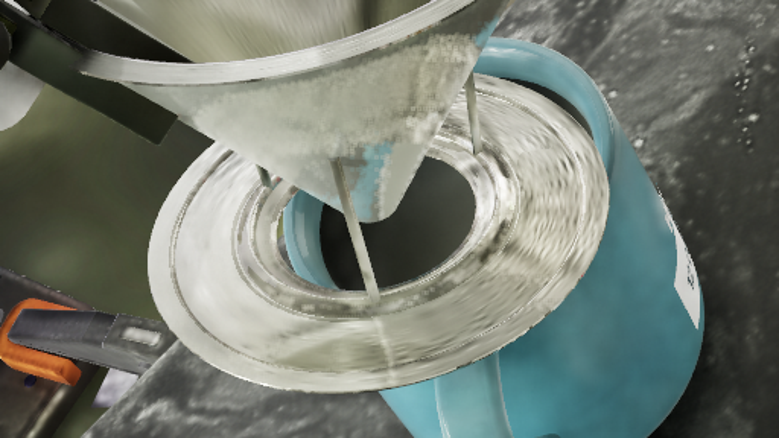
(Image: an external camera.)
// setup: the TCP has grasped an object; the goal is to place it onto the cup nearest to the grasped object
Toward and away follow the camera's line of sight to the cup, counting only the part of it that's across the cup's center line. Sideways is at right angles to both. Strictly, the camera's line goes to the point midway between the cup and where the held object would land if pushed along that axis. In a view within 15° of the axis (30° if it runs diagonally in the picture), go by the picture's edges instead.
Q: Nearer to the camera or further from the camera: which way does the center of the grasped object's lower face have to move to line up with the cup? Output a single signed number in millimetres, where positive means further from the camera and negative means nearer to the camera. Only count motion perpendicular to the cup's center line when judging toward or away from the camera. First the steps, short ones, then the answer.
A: Leading end at (376, 221), cup at (441, 173)
Gap along the axis ≈ 20.0 mm
Pushed straight on, it lands at (411, 270)
Its miss has a component of 63.7 px nearer to the camera
Scale that way ≈ 3.34 px/mm
Offset = 63.7 / 3.34 = 19.1 mm
Answer: 19.1
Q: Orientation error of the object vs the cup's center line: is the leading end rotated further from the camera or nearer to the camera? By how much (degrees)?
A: 6° nearer
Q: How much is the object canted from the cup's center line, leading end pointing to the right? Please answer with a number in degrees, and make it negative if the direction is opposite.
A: -15
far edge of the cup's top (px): (371, 72)
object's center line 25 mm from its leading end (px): (352, 131)
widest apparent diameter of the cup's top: 355 px
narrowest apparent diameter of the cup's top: 262 px
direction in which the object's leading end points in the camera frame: [0.19, 0.73, 0.66]
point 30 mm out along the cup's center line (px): (392, 94)
